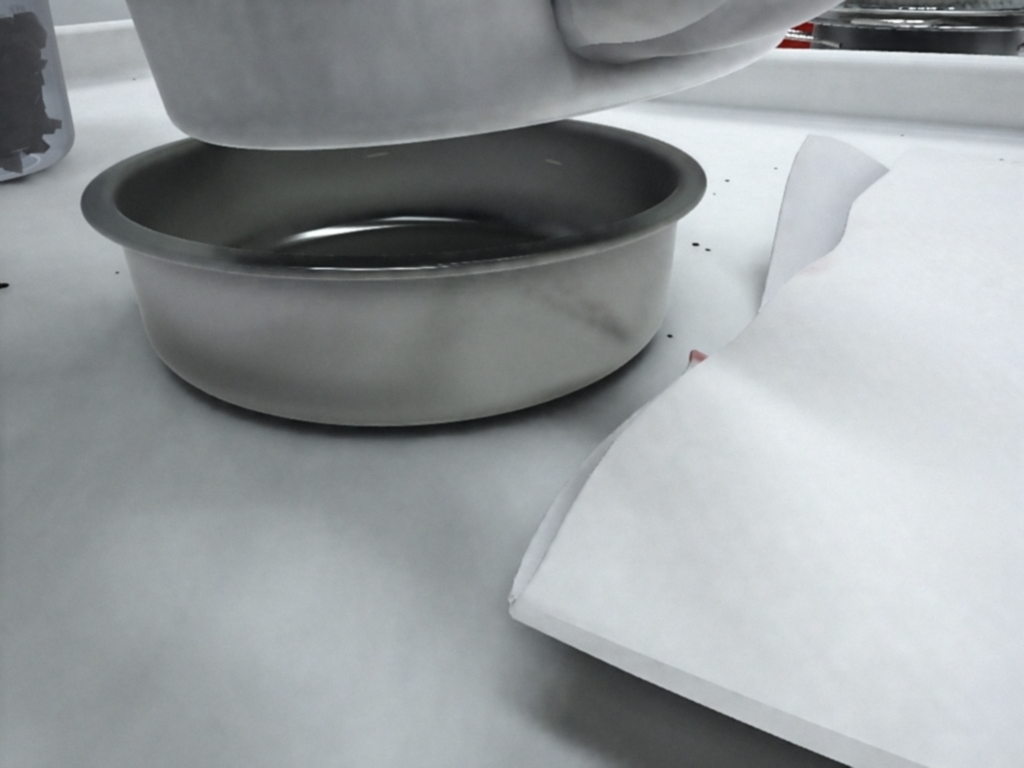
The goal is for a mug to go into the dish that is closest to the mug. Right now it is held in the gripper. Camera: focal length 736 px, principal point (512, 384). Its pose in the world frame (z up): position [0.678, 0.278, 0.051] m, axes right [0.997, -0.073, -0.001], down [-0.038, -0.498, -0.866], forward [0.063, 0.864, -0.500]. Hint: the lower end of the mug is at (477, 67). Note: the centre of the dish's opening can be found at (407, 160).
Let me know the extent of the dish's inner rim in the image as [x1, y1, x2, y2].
[110, 113, 679, 252]
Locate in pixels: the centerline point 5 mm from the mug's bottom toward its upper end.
(471, 28)
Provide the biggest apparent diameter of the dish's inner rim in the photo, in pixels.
569
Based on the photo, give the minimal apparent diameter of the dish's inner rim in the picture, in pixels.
139
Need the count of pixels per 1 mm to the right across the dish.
6.0
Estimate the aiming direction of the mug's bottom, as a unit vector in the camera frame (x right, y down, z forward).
[0.13, 0.84, 0.53]
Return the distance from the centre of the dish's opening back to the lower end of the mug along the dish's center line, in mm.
16
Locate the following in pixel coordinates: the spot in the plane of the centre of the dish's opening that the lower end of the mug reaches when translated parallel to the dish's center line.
(480, 184)
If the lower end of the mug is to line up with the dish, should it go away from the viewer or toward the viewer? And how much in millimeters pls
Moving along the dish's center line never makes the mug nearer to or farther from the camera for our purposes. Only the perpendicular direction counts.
16 mm away
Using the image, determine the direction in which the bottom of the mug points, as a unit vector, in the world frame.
[0.13, 0.03, -0.99]
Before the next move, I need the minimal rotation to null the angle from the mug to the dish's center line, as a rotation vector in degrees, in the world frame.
[-2, 8, 0]
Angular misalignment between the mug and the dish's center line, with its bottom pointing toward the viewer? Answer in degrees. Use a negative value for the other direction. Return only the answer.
-1
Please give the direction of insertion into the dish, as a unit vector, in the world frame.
[0.00, 0.00, -1.00]
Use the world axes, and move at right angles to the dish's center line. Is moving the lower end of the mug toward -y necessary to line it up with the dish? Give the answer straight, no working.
No
